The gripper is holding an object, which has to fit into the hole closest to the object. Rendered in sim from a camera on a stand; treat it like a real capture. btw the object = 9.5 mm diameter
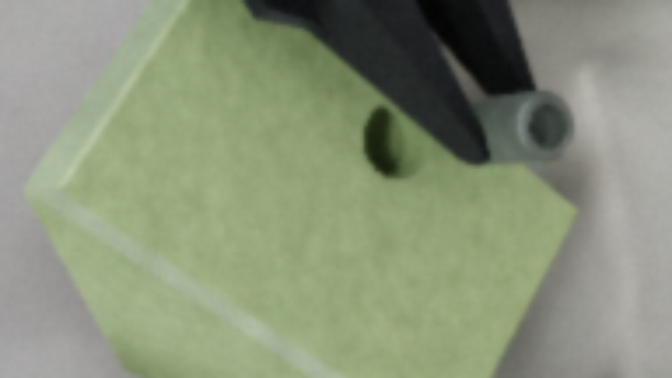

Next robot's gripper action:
Shift the object 3.8 mm to the near side. Then slide it straight in.

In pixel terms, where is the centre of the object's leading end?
(485,131)

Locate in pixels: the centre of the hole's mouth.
(398,140)

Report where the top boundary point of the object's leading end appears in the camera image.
(482,97)

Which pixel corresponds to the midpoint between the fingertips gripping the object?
(513,152)

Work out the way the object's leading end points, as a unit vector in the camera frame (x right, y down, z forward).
[-0.47, -0.01, 0.88]

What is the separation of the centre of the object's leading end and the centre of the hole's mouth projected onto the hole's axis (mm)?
18.7

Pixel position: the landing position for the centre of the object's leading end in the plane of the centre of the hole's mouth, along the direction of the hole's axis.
(419,137)

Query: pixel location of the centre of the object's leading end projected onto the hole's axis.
(462,134)
